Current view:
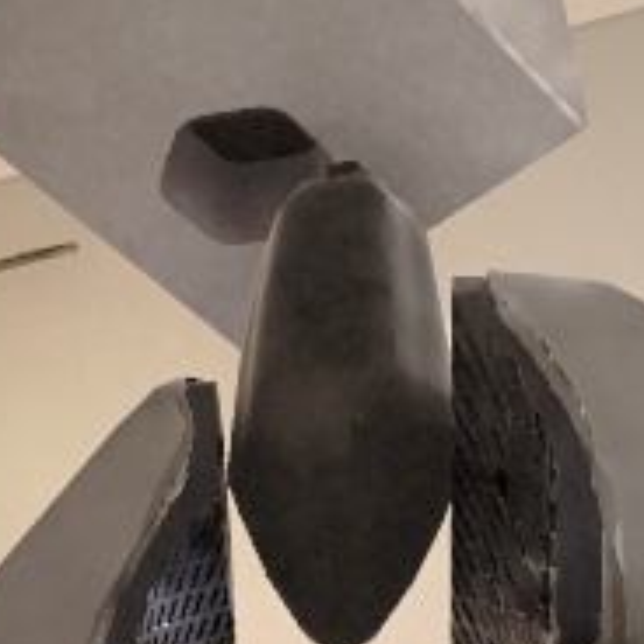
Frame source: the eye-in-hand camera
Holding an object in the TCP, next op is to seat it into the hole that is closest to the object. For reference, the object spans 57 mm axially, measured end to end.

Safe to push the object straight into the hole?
No. Move the object 10.4 mm to the left and 3.7 mm away from the viewer. Then guide it straight in.
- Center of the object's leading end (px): (345, 181)
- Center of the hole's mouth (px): (247, 178)
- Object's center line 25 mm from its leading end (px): (344, 345)
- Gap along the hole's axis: 4.3 mm
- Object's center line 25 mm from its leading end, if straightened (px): (342, 348)
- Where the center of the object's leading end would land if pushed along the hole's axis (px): (346, 156)
